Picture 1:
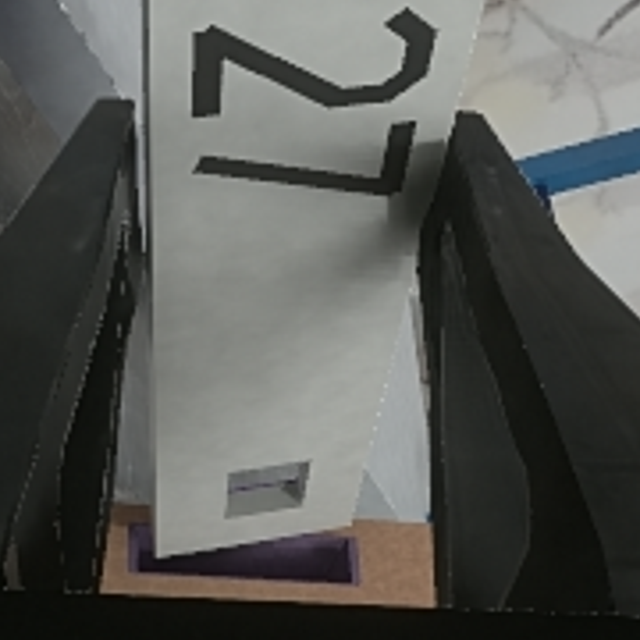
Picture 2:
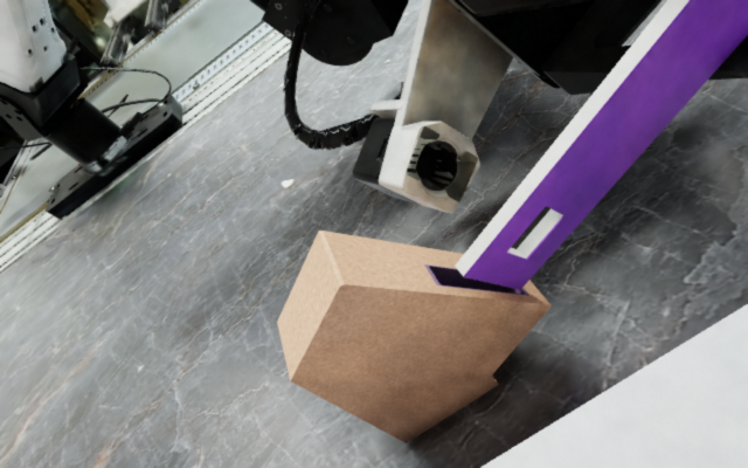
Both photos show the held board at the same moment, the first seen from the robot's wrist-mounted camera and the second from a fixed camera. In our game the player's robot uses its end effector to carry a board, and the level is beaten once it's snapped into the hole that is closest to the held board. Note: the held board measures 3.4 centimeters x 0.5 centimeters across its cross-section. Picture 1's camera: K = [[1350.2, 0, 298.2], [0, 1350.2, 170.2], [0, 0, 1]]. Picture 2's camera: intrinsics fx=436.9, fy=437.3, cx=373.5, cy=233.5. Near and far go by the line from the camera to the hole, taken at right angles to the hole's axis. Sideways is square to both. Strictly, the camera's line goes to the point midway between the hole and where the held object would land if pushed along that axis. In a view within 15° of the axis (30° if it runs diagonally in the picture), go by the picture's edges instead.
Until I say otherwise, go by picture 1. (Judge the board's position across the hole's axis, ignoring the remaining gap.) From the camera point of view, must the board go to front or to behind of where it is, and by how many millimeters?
To front, 2.9 mm

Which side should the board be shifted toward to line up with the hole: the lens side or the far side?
the lens side

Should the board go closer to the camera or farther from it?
Closer

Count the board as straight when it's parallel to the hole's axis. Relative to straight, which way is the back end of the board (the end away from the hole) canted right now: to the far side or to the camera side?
Camera side

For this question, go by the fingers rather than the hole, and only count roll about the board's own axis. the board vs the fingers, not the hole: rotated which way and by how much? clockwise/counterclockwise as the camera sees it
counterclockwise, 12°

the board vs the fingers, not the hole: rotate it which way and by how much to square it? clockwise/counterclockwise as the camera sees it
clockwise, 12°

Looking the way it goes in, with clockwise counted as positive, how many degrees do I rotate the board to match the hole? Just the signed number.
+9

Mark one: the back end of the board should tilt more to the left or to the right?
right
